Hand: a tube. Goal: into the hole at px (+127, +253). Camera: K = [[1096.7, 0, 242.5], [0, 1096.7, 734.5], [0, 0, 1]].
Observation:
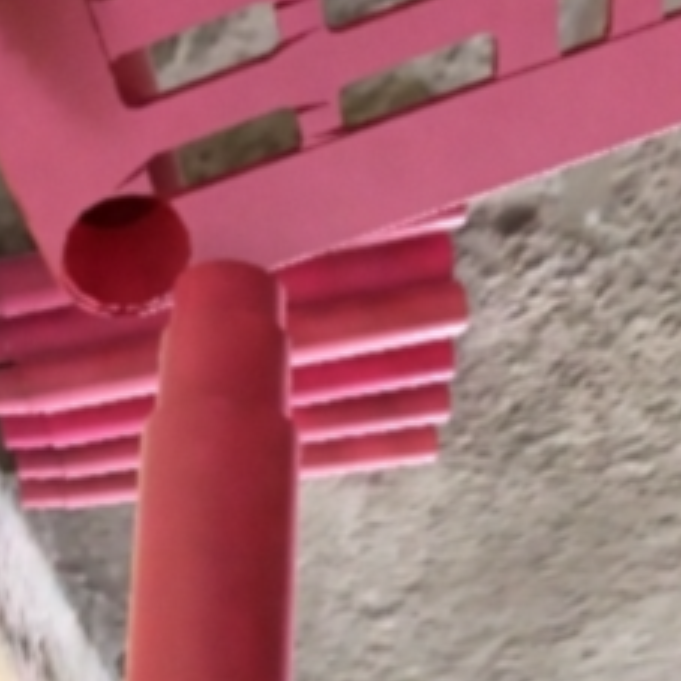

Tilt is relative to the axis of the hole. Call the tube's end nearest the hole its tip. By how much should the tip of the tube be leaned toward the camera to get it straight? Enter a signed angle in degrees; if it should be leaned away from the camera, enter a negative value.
-16°

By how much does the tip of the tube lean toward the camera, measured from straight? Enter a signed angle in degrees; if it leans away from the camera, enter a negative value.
16°

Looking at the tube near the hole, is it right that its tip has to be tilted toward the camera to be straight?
No

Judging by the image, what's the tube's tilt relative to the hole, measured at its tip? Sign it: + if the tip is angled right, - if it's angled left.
16°

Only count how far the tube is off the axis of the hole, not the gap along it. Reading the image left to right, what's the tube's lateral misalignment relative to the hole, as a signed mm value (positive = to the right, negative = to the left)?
+14.4 mm

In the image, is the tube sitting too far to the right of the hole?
Yes
